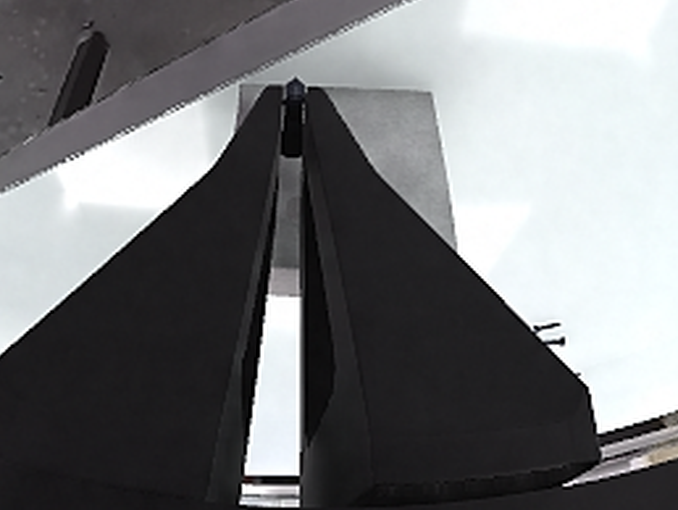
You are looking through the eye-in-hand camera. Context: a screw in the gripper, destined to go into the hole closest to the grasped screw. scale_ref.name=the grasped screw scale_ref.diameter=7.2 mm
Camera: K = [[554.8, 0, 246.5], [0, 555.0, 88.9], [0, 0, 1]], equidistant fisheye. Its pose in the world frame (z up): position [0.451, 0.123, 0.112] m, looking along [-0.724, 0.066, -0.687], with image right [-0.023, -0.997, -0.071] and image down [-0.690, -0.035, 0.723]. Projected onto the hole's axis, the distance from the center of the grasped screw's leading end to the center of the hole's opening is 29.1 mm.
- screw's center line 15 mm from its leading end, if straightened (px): [294, 91]
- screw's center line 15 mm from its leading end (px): [295, 92]
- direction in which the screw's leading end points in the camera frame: [0.02, 0.68, 0.74]
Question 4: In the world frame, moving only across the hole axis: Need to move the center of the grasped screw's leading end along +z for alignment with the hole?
no
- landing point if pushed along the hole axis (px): [286, 218]
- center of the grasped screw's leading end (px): [291, 143]
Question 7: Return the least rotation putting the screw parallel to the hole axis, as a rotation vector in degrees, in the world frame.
[0, 1, 0]
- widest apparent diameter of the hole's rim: 34 px
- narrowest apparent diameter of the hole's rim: 28 px
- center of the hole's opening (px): [301, 209]
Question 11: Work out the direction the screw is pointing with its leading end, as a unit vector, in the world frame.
[-1.00, 0.01, -0.02]
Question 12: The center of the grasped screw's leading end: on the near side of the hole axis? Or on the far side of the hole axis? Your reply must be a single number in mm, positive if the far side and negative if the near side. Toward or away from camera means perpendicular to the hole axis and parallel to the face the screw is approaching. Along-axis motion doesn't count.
-3
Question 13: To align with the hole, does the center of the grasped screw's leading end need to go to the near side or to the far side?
far side
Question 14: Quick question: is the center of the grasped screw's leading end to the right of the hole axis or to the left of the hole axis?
left
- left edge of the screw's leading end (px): [273, 142]
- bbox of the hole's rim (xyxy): [284, 195, 318, 224]
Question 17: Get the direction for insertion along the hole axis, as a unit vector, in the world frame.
[-1.00, 0.00, 0.00]
